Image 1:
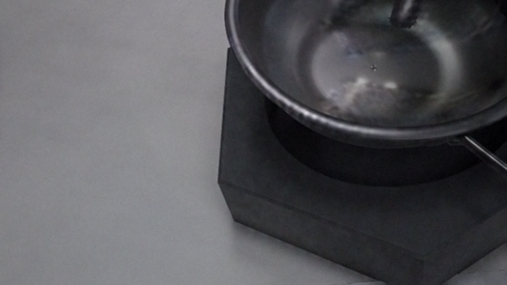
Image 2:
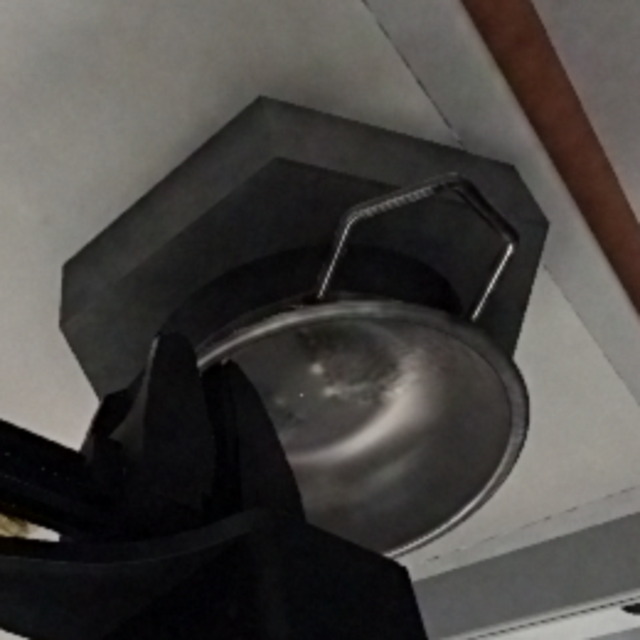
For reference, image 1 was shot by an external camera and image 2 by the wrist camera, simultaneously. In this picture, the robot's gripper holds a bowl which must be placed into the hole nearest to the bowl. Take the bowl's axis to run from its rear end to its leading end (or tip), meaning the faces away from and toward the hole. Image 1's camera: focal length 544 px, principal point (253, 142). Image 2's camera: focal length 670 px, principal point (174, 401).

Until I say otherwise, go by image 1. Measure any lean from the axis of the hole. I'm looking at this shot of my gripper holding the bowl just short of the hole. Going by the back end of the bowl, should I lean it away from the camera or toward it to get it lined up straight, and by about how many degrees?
Away from the camera, 6°
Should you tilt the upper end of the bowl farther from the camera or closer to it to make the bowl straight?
farther
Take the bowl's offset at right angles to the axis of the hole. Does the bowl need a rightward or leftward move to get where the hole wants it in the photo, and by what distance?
Rightward, 4.1 mm
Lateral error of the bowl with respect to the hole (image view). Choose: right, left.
Left
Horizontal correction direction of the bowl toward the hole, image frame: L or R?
R
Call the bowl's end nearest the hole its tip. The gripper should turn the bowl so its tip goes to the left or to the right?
So the tip goes to the right.
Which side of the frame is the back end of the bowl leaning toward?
Right
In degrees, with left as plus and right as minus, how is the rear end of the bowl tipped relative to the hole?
-9°
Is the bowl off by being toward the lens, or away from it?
Away from the lens, 3.2 mm.
